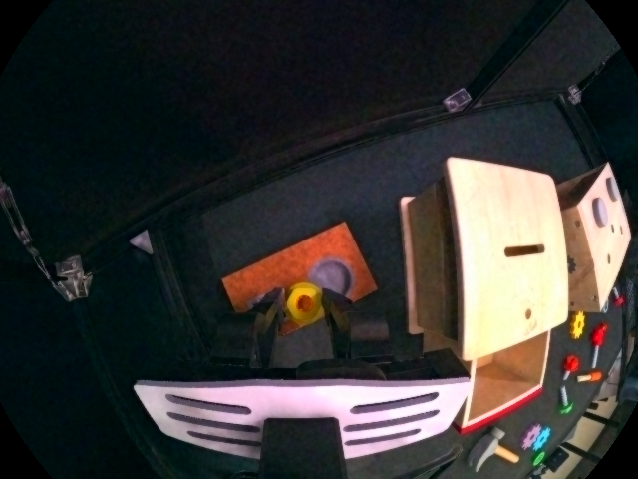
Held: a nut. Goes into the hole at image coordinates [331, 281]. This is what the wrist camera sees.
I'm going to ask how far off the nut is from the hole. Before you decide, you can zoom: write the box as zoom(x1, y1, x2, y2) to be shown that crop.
zoom(250, 210, 410, 370)
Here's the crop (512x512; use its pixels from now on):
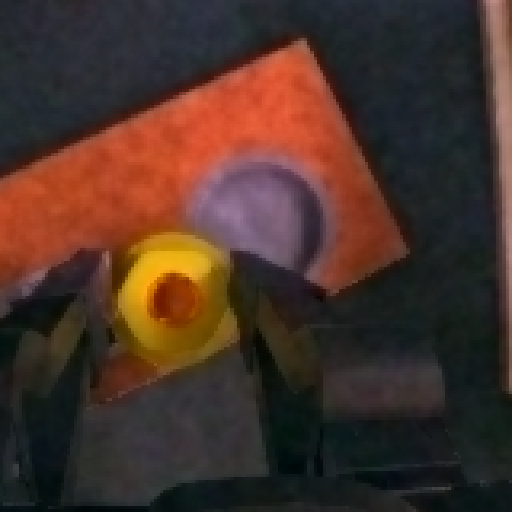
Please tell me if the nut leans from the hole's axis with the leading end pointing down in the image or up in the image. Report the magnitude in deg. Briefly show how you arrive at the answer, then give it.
Leading end at x=173, y=299
10 mm back along its center line: x=173, y=300
If it were straight, that would be at x=173, y=304
The difference has a component of 3.9 px up in the image
At about 4.01 px/mm, that's 3.9 / 4.01 = 1.0 mm
Its back end leans asin(1.0 / 10) = 6° that way, so its leading end points down in the image
Final answer: down, 6°
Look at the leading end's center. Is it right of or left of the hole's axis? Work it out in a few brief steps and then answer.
Leading end at x=173, y=299, hole at x=260, y=228
Gap along the axis ≈ 24.9 mm
Pushed straight in, it lands at x=172, y=290
Its miss has a component of 87.8 px left
Scale that way ≈ 3.47 px/mm
Offset = 87.8 / 3.47 = 25.3 mm
Final answer: left
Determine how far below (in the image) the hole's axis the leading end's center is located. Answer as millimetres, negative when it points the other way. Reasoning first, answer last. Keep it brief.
Leading end at x=173, y=299, hole at x=260, y=228
Gap along the axis ≈ 24.9 mm
Pushed straight in, it lands at x=172, y=290
Its miss has a component of 62.5 px down in the image
Scale that way ≈ 3.42 px/mm
Offset = 62.5 / 3.42 = 18.3 mm
Final answer: 18.3
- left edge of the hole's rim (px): x=194, y=228
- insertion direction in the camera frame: [-0.06, 0.15, 0.99]
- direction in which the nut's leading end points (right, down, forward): [-0.06, 0.25, 0.97]
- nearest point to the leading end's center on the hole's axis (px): x=271, y=229
